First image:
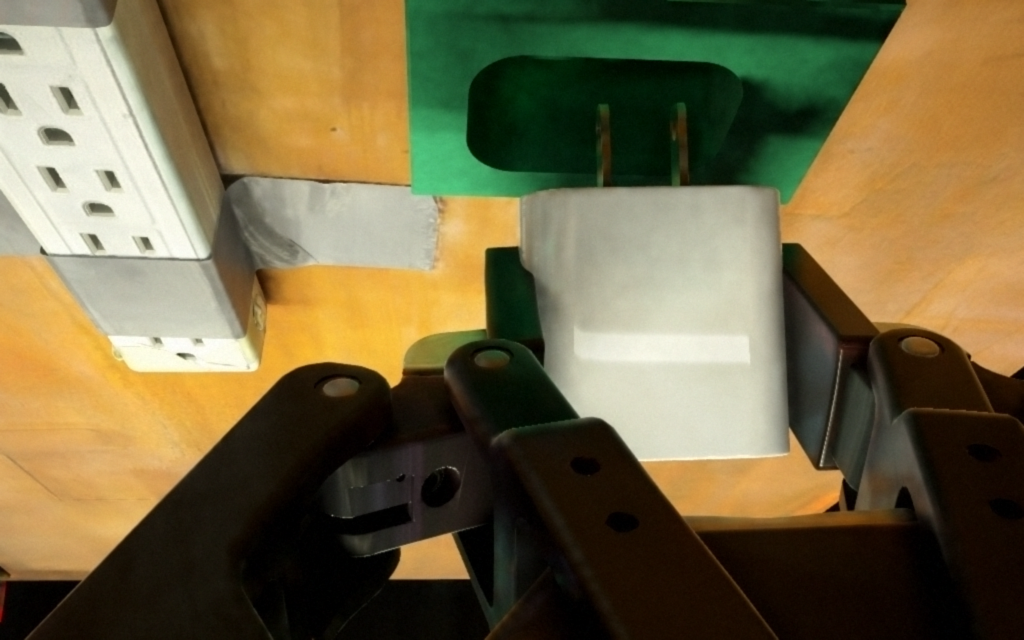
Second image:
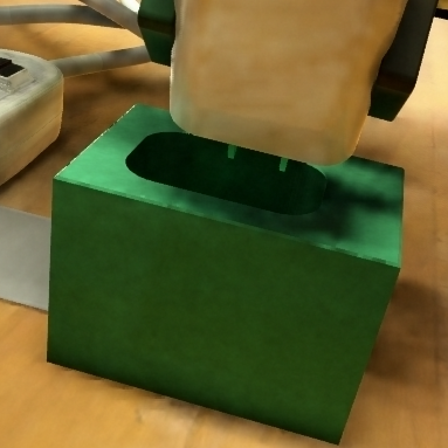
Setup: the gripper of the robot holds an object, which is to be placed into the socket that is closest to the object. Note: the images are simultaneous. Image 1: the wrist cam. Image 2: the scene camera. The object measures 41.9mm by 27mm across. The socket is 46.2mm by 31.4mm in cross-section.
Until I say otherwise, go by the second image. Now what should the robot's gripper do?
Tilt the object's rear end 23.6° away from the viewer, pivoting on its leading end. Twist it 2.4° clockwise, as seen from its rear end. Move the object 6.3 mm to the left and 5.8 mm toward the viewer. Then push it straight in.
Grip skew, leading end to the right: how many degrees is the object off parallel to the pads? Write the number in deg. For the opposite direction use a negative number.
0.2
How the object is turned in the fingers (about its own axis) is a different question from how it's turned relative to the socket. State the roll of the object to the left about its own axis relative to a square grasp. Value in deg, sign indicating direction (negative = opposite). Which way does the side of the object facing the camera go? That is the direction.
-0.9
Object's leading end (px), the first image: [639, 105]
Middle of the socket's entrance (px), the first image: [600, 121]
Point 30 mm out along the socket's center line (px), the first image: [611, 271]
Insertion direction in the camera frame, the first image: [-0.02, -0.89, 0.45]
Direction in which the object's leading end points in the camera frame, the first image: [-0.03, -1.00, 0.05]
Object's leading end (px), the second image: [257, 158]
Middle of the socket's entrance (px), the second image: [228, 170]
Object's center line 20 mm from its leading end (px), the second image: [270, 95]
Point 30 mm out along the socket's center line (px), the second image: [251, 42]
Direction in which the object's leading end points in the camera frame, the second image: [-0.10, 0.55, 0.83]
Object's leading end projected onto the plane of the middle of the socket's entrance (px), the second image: [256, 165]
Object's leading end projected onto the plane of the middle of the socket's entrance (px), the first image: [638, 97]
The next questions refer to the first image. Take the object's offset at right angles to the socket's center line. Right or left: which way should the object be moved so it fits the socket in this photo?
left
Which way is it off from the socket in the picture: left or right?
Right
